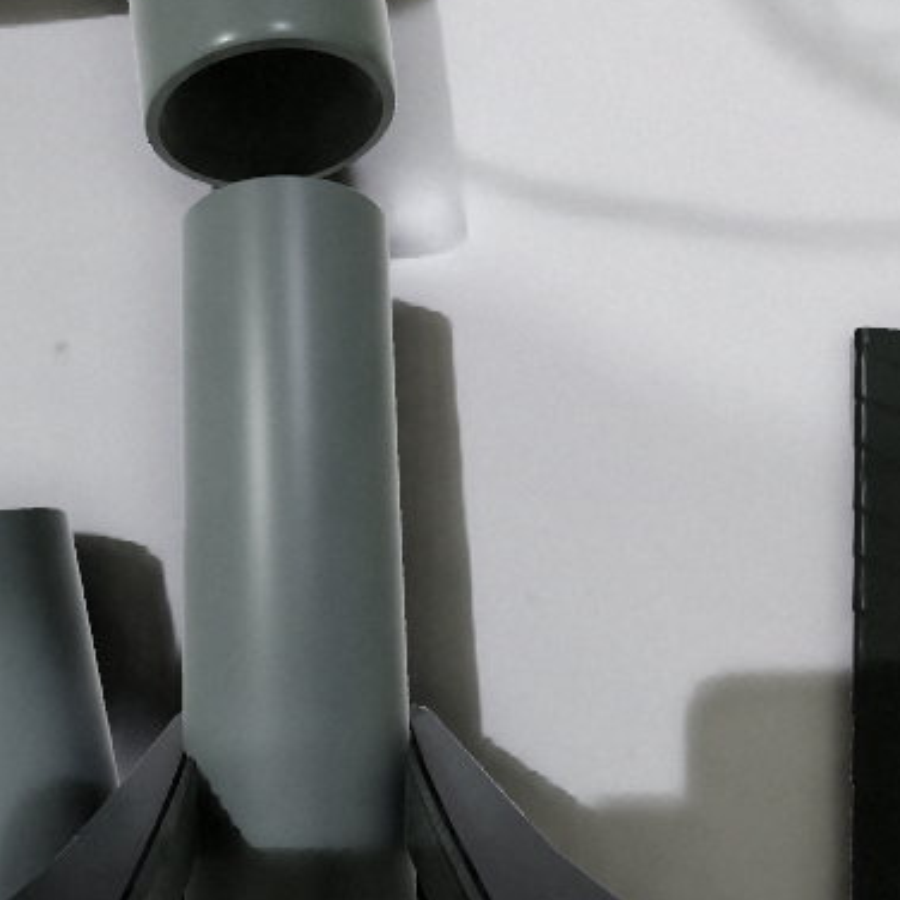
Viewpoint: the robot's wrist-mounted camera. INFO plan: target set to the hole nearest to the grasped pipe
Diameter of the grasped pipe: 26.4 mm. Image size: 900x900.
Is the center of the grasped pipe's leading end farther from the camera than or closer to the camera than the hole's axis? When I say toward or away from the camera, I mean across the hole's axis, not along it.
Farther

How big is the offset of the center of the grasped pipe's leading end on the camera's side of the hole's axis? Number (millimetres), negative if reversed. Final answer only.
-2

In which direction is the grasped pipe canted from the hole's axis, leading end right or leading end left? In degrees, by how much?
5° right

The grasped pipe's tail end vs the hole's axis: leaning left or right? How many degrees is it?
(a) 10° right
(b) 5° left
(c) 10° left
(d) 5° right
b

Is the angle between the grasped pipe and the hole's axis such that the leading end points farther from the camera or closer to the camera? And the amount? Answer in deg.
4° farther

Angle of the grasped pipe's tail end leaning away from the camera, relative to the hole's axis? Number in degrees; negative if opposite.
-4

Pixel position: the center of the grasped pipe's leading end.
(284, 233)

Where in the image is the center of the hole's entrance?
(271, 124)

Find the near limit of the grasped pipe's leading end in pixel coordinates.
(277, 174)

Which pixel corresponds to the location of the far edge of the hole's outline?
(278, 179)

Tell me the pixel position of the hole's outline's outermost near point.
(262, 49)

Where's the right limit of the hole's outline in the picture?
(380, 109)

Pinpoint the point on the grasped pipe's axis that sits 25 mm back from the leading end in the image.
(288, 424)

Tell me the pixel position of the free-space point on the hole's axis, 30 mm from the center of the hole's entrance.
(299, 355)

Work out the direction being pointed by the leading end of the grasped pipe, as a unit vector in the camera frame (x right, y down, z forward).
[-0.03, -0.99, 0.13]

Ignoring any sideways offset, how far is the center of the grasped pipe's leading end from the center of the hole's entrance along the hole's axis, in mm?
14 mm

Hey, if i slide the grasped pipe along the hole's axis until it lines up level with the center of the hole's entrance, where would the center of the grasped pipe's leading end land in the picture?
(271, 131)

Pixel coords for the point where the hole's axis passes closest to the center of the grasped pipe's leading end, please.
(283, 228)
